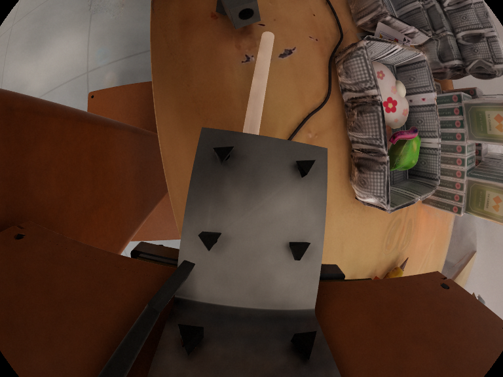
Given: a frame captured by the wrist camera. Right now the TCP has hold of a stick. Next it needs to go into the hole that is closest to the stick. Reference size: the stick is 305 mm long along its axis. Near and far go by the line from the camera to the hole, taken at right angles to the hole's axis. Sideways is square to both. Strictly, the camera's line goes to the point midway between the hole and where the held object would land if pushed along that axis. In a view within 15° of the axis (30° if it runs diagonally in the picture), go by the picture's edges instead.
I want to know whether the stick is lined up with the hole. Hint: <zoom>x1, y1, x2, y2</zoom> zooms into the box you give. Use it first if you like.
<zoom>210, 0, 310, 100</zoom>
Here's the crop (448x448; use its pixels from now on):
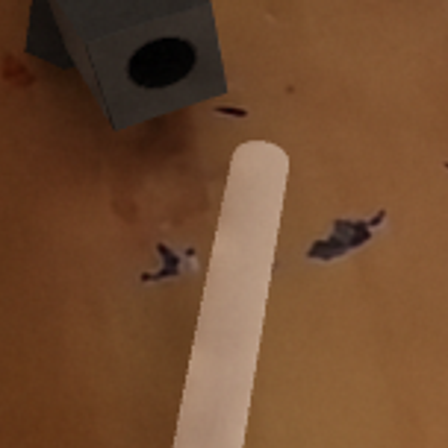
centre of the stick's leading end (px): (260, 159)
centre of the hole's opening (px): (162, 63)
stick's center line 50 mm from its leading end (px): (233, 354)
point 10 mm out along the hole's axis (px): (178, 88)
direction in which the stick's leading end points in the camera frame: [0.13, -0.99, 0.07]
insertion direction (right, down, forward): [-0.35, -0.93, 0.08]
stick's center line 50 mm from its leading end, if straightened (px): (373, 346)
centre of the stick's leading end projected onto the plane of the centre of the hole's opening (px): (198, 68)
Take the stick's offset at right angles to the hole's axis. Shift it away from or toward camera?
Toward
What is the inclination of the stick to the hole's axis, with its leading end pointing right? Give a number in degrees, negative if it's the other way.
25
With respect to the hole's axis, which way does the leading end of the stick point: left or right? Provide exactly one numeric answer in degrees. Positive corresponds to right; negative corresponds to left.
25
